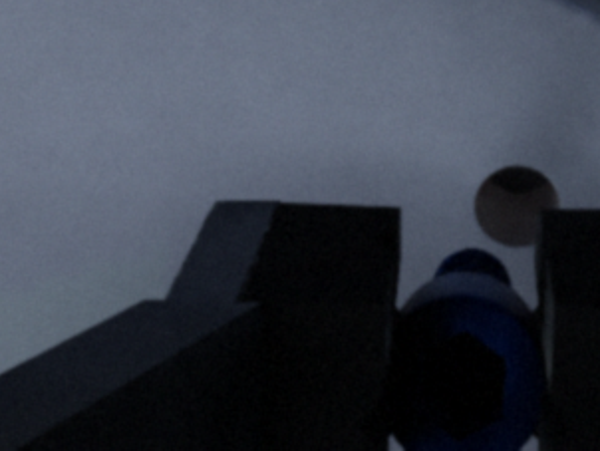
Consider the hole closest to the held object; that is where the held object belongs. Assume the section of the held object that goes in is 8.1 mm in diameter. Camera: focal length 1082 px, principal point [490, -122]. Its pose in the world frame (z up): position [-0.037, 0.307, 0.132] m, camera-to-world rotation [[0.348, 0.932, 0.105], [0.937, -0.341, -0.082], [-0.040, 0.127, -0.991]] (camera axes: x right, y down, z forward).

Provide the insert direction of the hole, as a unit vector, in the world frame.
[0.00, 0.00, -1.00]

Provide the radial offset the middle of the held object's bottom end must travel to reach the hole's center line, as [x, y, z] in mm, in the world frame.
[-1.9, 5.3, 0.0]

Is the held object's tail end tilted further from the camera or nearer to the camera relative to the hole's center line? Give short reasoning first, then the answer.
If it were straight, the held object would be seen about 28° from end-on
It's seen about 13° from end-on
Its tail end leans 28 - 13 = 15° nearer to the camera, so its leading end points further from the camera
Answer: Nearer

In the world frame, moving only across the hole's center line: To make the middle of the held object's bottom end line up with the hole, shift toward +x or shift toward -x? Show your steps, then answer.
Move to the right ≈ 4.0 mm, along [0.41, 0.91, 0.00]
Move further from the camera ≈ -3.9 mm, along [0.91, -0.41, 0.00]
x: 4.0 × 0.41 + -3.9 × 0.91 = -1.9 mm
Answer: -x

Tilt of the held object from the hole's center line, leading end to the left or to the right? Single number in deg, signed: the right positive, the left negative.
-1

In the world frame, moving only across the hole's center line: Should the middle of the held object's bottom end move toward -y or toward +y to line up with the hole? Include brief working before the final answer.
Move to the right ≈ 4.0 mm, along [0.41, 0.91, 0.00]
Move further from the camera ≈ -3.9 mm, along [0.91, -0.41, 0.00]
y: 4.0 × 0.91 + -3.9 × -0.41 = 5.2 mm
Answer: +y

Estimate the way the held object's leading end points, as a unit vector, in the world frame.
[0.23, -0.12, -0.97]

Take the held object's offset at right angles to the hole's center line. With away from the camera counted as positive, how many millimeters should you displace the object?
-3.9 mm

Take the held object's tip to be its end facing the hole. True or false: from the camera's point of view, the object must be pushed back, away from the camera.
False

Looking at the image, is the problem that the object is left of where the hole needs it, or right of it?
It's left of it.

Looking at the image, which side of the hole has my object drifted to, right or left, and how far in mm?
Left, 4.0 mm
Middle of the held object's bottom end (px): [472, 288]
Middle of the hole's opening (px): [517, 207]
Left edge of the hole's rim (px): [475, 203]
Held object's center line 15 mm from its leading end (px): [468, 332]
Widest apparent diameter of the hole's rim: 83 px
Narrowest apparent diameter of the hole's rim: 79 px
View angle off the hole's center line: 24°
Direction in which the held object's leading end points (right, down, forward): [0.01, 0.13, 0.99]
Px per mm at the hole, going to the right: 9.2
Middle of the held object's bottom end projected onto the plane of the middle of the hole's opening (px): [478, 237]
